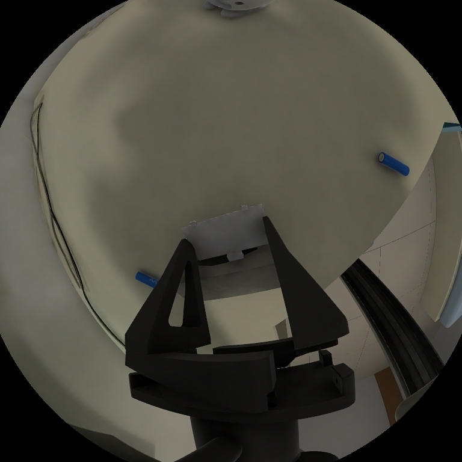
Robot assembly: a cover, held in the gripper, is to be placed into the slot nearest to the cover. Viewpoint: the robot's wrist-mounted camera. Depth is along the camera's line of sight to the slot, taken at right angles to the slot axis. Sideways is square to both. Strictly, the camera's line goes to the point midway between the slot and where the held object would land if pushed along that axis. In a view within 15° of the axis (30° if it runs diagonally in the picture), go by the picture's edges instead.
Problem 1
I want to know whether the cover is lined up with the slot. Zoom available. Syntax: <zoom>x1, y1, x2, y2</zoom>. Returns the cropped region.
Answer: <zoom>140, 130, 360, 350</zoom>
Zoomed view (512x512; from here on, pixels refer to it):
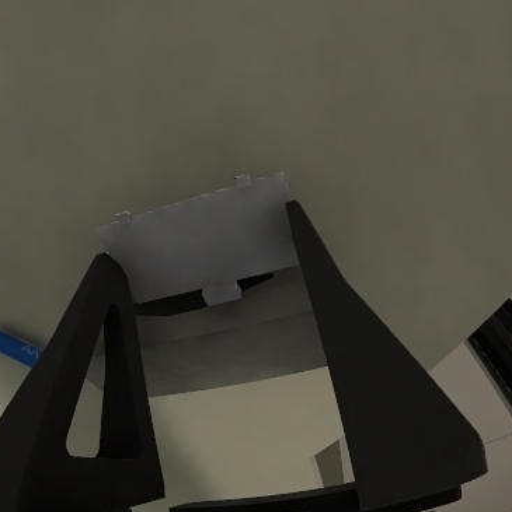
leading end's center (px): (224, 297)
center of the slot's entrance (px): (185, 300)
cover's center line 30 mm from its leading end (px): (190, 221)
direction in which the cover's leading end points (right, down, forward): [0.34, 0.80, 0.49]
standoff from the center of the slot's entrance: 4.4 mm
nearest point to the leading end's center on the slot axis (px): (180, 292)
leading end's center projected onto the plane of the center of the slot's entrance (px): (229, 305)
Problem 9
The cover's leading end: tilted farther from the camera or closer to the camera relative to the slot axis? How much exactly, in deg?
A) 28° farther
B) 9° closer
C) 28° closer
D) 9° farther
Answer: B
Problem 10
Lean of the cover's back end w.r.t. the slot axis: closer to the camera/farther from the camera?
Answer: farther
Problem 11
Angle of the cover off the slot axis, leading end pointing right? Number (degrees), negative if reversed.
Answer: -4
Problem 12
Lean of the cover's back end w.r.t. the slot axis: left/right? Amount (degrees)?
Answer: right, 4°
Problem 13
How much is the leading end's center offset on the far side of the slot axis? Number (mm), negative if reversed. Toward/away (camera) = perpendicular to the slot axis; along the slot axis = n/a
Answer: -12.6
